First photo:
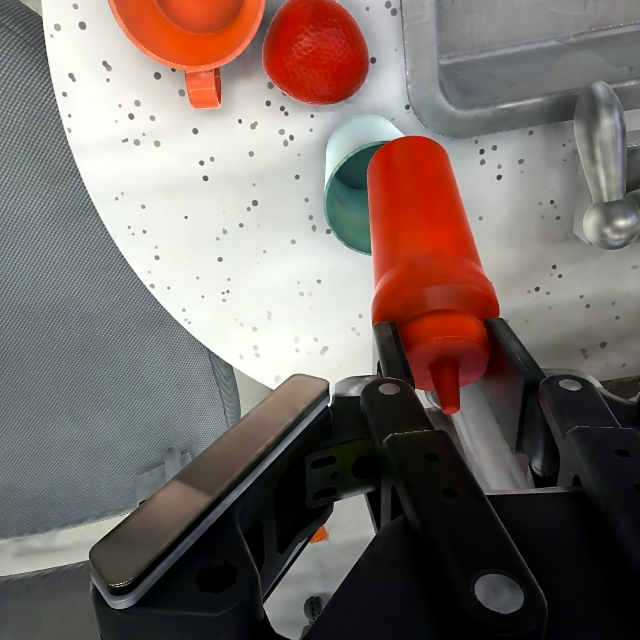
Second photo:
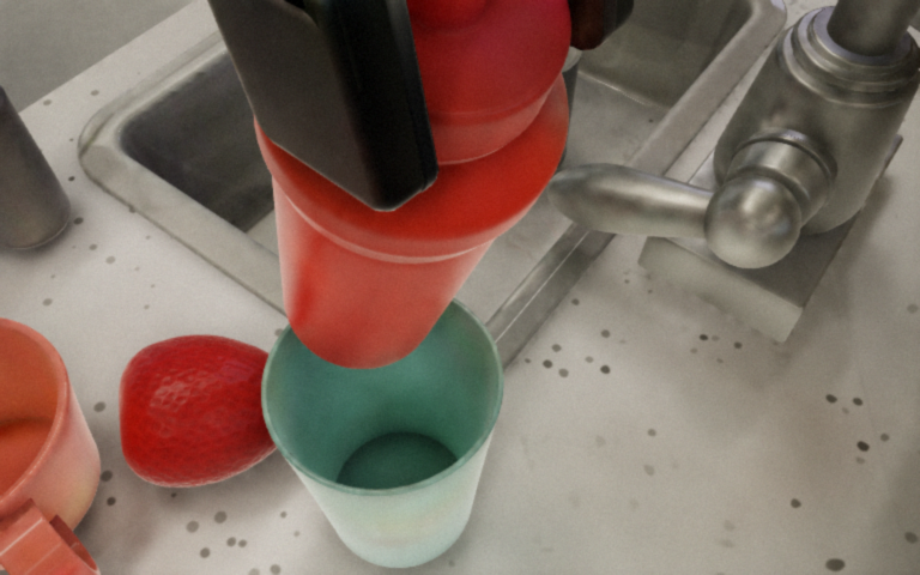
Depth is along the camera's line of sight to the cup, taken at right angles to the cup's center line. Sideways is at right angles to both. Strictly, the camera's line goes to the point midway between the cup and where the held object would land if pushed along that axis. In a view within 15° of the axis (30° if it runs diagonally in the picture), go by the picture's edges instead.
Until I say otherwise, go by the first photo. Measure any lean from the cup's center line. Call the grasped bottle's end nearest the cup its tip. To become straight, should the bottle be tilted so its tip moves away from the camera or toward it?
It should be tilted so its tip moves away from the camera.

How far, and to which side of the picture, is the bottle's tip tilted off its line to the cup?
10° to the right

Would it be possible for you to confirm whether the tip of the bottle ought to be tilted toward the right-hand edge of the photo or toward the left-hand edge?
It ought to be tilted toward the left-hand edge.

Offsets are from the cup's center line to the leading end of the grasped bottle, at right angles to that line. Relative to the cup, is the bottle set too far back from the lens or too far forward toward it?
Too far forward toward the lens, 9.5 mm.

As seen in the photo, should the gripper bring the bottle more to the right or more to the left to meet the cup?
It should bring it more to the left.

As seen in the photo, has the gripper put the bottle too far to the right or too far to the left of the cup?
It has put it too far to the right.
